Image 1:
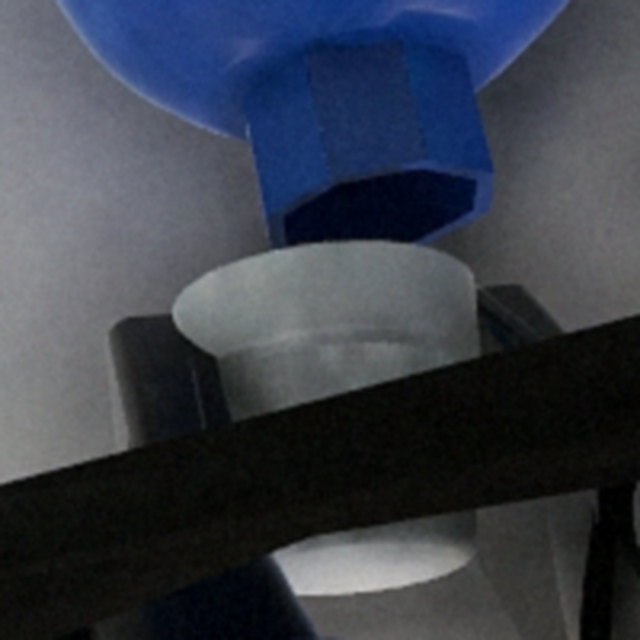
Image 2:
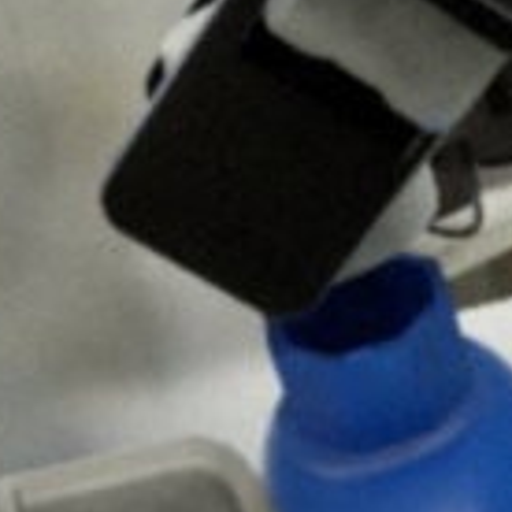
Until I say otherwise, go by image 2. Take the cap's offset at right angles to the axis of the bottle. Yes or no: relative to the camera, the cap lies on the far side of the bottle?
Yes

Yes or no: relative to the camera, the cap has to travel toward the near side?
Yes

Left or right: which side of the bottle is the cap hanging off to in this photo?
left

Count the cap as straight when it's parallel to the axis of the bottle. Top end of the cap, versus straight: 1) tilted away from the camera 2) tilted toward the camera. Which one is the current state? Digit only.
1
